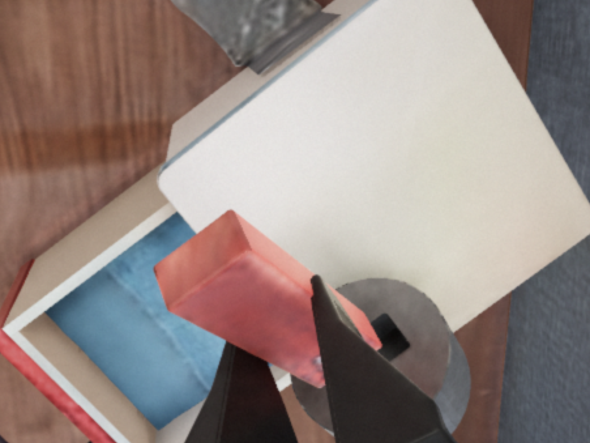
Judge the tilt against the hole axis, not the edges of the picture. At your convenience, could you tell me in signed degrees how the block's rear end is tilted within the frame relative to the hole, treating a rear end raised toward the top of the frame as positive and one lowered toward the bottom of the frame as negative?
-5°
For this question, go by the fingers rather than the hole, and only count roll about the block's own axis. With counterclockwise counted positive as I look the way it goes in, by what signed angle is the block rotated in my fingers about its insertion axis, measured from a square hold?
6°
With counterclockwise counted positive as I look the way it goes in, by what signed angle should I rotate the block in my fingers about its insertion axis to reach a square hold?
-6°
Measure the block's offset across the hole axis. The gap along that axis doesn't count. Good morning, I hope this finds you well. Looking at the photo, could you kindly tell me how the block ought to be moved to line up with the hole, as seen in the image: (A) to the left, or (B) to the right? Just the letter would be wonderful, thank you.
B
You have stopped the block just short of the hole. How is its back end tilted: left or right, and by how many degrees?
Left, 5°
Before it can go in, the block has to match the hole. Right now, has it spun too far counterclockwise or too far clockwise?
clockwise
